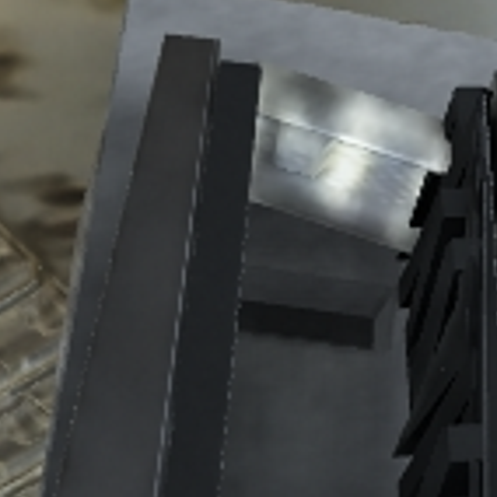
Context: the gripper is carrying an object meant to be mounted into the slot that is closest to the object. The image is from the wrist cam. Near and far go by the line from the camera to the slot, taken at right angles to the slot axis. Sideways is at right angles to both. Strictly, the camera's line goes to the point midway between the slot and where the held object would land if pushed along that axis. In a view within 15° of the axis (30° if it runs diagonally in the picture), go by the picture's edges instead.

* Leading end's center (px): (330, 207)
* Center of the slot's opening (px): (296, 305)
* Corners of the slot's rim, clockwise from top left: (198, 257), (395, 286), (392, 353), (190, 326)
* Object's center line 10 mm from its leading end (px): (345, 133)
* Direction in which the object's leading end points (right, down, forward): [-0.14, 0.54, 0.83]
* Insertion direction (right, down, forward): [-0.24, 0.45, 0.86]
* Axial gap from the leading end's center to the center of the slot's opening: 10.9 mm
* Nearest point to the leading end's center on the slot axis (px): (321, 253)
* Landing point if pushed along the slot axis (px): (304, 262)
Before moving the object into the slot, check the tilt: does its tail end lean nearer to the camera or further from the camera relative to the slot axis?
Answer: Further
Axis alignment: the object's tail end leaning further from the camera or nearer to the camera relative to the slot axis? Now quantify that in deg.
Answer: Further, 3.3°
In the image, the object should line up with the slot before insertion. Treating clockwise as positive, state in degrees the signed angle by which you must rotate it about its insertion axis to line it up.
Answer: -15.0°
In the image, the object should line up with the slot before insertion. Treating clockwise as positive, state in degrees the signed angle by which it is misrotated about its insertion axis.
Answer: +15.0°
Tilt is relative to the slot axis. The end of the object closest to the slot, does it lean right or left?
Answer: It leans right.
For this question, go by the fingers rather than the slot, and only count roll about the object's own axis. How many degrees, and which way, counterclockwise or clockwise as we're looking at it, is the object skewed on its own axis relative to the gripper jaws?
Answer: 14.9 degrees clockwise
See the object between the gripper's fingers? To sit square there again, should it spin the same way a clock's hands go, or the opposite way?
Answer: It should spin the opposite way to a clock's hands, by 14.9°.
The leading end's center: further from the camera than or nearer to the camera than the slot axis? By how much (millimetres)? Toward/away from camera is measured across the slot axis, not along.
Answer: Further, 4.1 mm
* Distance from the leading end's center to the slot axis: 4.2 mm
